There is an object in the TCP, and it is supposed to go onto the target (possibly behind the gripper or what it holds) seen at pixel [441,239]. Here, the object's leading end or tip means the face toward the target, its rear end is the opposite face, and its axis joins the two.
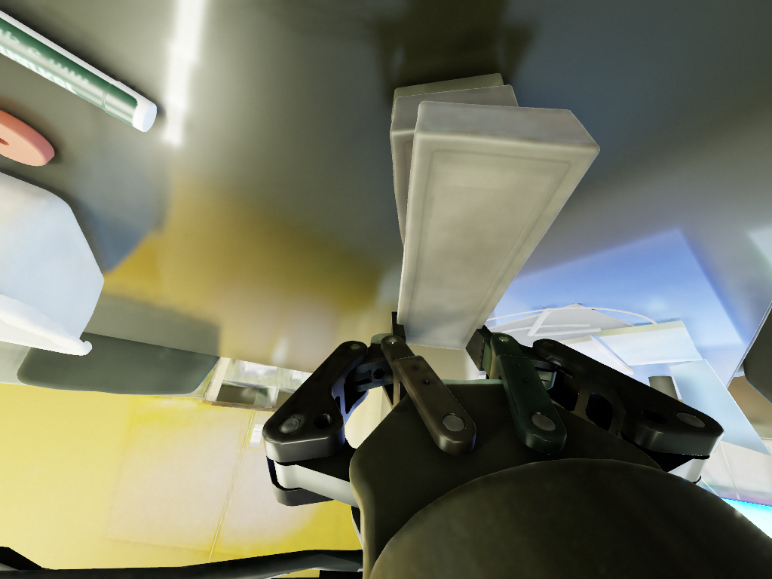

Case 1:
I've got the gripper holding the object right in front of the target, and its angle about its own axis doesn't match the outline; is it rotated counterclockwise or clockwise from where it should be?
It's rotated 8.1° clockwise from where it should be.
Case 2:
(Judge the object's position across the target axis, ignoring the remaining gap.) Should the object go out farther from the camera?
Yes
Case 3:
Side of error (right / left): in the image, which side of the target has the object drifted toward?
Right
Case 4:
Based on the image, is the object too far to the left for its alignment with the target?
No
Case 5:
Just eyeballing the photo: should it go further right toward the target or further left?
It should go further left.
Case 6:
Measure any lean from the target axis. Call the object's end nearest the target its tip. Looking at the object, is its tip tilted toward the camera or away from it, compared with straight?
away
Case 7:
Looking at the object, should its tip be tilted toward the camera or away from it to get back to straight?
toward
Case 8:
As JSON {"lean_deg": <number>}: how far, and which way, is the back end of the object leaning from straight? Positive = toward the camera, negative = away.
{"lean_deg": 10.3}
